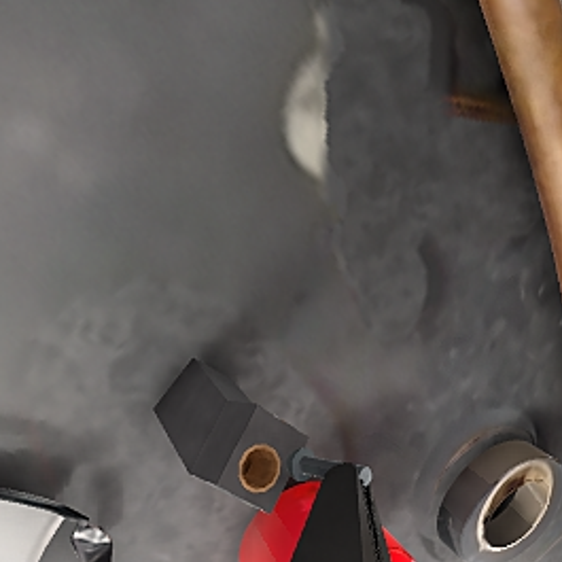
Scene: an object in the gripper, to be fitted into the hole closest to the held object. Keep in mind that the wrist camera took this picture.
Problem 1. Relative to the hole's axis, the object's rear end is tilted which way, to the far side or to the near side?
far side
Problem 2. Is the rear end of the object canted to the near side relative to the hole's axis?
no
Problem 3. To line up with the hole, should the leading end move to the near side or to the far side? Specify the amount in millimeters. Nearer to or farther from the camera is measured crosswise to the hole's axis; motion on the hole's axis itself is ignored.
near side, 3.2 mm
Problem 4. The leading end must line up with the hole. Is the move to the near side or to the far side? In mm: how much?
near side, 3.2 mm
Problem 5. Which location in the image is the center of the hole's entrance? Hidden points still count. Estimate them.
(259, 468)
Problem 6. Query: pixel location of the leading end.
(292, 462)
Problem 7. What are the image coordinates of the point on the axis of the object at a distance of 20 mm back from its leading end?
(356, 475)
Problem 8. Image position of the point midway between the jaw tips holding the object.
(347, 456)
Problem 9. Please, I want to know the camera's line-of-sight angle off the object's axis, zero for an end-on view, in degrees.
41°
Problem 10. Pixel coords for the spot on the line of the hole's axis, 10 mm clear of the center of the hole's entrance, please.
(279, 474)
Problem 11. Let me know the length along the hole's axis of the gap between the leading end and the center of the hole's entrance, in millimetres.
8.5 mm
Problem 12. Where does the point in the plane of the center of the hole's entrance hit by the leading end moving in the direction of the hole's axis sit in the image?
(275, 457)
